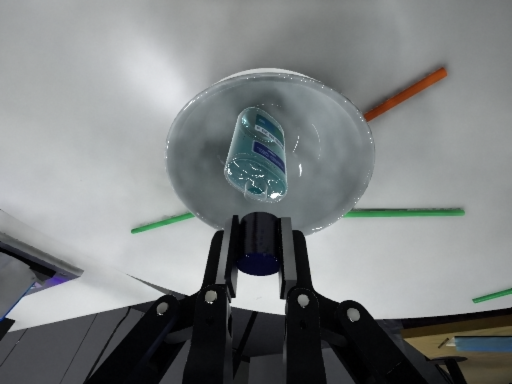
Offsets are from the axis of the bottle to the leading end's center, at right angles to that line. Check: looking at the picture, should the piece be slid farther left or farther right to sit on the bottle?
Farther left
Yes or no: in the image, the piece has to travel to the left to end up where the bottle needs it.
Yes
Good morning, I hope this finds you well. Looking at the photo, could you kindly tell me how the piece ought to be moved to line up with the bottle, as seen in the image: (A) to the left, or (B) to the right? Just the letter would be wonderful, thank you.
A
